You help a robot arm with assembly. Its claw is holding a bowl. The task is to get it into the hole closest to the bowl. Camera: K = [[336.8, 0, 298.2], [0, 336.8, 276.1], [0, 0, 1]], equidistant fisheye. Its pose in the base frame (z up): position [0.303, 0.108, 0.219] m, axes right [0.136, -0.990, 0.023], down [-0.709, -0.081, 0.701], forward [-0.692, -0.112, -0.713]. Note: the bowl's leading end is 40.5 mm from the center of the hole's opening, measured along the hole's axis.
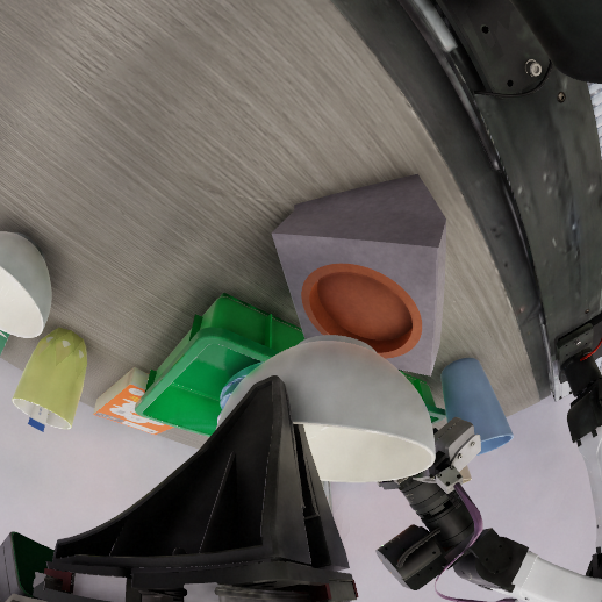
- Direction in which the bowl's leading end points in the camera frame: [0.17, -0.70, 0.70]

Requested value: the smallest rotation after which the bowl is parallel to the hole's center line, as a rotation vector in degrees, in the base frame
[-18, -1, -1]

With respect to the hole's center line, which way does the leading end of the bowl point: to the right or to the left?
Left

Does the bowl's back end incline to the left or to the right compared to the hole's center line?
Right
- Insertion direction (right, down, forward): [0.47, -0.61, 0.64]

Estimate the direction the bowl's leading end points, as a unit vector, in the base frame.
[0.04, -0.19, -0.98]
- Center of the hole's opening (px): (358, 316)
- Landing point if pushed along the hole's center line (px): (358, 316)
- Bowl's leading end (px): (335, 359)
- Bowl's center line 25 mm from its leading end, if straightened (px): (318, 390)
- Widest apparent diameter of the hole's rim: 110 px
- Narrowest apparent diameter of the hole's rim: 71 px
